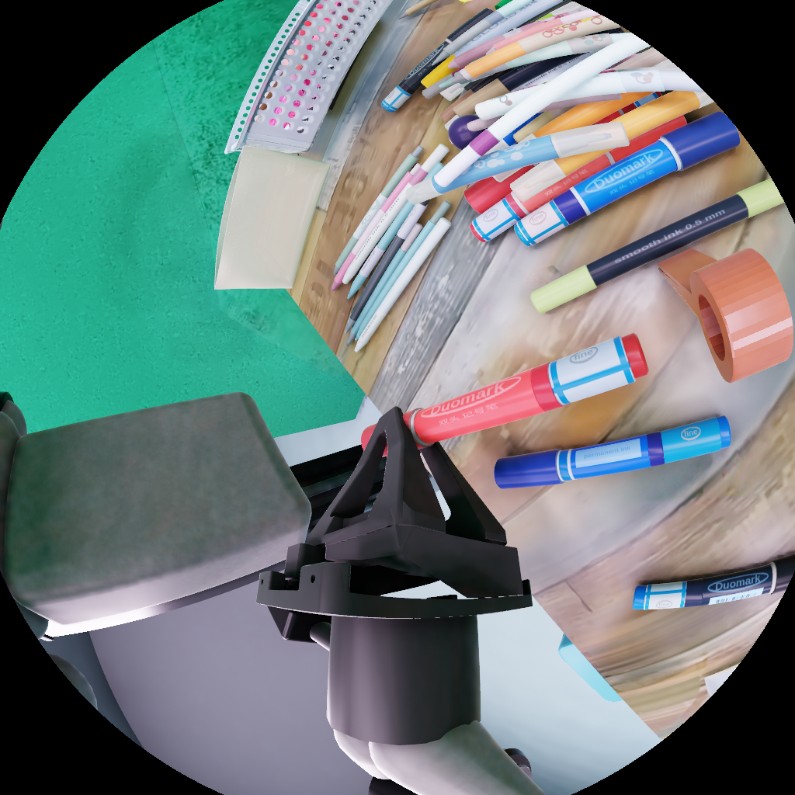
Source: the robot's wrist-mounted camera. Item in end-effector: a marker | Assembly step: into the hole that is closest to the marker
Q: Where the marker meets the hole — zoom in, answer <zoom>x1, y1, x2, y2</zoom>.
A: <zoom>475, 200, 795, 520</zoom>
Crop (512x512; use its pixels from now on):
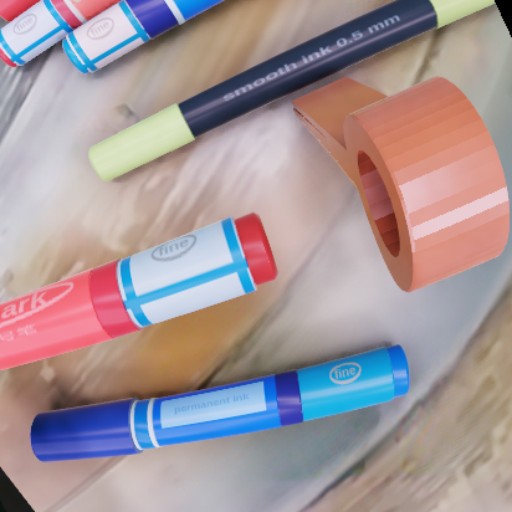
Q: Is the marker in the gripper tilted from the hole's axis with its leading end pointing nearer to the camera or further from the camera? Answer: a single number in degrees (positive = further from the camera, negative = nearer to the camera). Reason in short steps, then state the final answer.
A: Leading end at x=269, y=243
50 mm back along its center line: x=68, y=315
If it were straight, that would be at x=68, y=314
The difference has a component of 0.0 px nearer to the camera
At about 1.78 px/mm, that's 0.0 / 1.78 = 0.0 mm
Its rear end leans asin(0.0 / 50) = 0° that way
Answer: 0
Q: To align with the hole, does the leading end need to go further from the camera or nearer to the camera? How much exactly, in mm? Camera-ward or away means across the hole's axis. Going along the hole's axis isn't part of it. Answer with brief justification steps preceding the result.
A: Leading end at x=269, y=243, hole at x=378, y=203
Gap along the axis ≈ 25.1 mm
Pushed straight in, it lands at x=374, y=202
Its miss has a component of 3.9 px further from the camera
Scale that way ≈ 1.06 px/mm
Offset = 3.9 / 1.06 = 3.7 mm
Answer: 3.7 mm nearer
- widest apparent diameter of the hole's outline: 113 px
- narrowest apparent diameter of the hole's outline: 22 px
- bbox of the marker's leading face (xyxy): [257, 209, 280, 277]
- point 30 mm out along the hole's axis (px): x=248, y=254
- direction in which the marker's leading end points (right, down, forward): [0.62, -0.28, -0.73]
